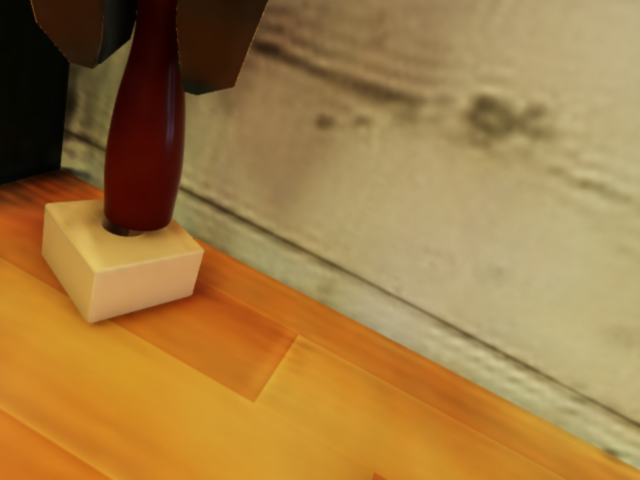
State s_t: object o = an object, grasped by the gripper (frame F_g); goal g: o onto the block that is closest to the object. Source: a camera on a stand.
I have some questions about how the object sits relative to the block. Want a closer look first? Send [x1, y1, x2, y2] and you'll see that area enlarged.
[0, 0, 370, 370]
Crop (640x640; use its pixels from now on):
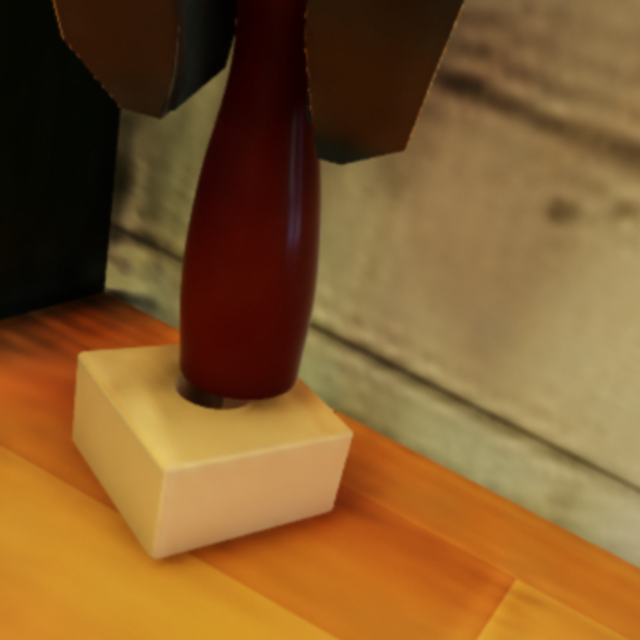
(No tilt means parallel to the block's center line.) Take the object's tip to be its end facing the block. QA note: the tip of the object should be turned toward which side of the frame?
Left
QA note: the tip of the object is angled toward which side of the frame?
Right
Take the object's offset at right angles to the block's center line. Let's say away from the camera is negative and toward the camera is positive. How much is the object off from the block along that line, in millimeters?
-4 mm
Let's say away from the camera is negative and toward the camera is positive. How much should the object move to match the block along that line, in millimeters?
+4 mm
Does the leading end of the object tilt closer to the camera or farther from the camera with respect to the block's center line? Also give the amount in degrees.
closer, 1°
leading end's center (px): (239, 372)
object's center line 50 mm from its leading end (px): (282, 31)
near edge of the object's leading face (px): (235, 401)
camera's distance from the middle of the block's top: 12.7 cm
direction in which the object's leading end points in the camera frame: [-0.29, 0.84, 0.46]
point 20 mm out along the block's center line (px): (241, 273)
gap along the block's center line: 2 mm
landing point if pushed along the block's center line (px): (238, 381)
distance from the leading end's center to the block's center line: 5 mm
